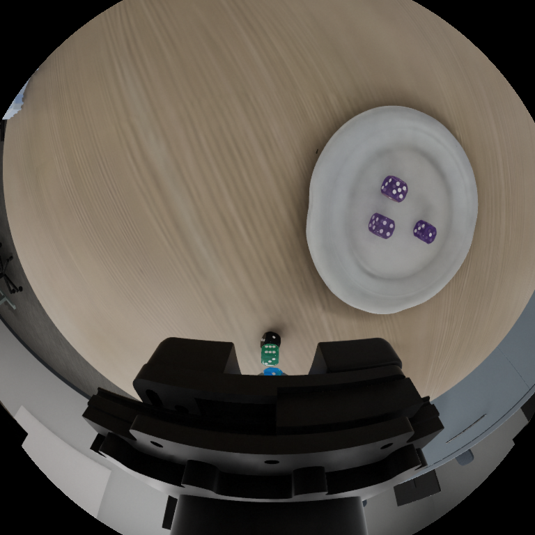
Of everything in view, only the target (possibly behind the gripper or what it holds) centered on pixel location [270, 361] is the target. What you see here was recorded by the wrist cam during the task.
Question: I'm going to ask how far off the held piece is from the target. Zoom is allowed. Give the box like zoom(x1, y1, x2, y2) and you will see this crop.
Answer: zoom(210, 310, 310, 410)
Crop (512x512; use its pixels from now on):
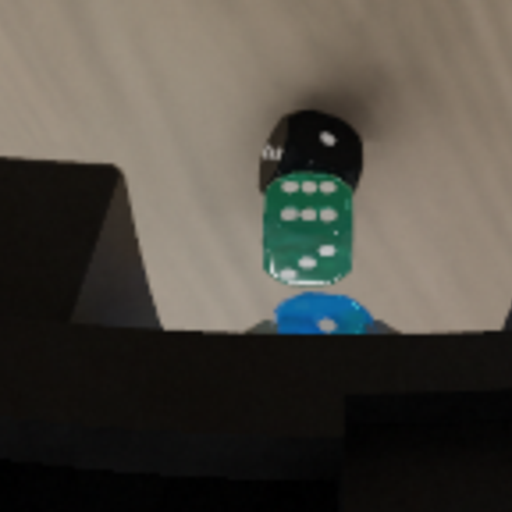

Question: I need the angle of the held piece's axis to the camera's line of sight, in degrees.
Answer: 50.2

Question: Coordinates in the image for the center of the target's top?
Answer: (307, 262)

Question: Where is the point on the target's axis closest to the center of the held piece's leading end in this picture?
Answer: (307, 308)

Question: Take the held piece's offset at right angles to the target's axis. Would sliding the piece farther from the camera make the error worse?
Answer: Yes

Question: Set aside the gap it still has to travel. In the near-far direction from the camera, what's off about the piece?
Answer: It's too far from the camera.

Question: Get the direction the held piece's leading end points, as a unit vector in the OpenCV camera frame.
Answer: [0.02, -0.37, 0.93]

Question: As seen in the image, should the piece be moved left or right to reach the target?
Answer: Left

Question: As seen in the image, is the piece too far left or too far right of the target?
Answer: Too far right

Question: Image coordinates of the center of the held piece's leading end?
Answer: (319, 318)

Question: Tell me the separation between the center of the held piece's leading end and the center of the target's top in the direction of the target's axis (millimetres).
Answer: 9

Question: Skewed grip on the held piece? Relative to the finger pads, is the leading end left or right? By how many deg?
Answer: Hard to tell from this view: somewhere between 32.0 deg left and 10.0 deg right. I'd look again from closer, or from another side.

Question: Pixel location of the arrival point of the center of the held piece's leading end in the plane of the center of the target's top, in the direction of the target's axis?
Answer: (319, 273)

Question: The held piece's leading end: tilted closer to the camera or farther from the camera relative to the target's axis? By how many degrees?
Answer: 3.7 deg farther

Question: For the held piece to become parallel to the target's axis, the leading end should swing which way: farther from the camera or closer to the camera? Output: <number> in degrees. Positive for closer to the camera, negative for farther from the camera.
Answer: 3.7
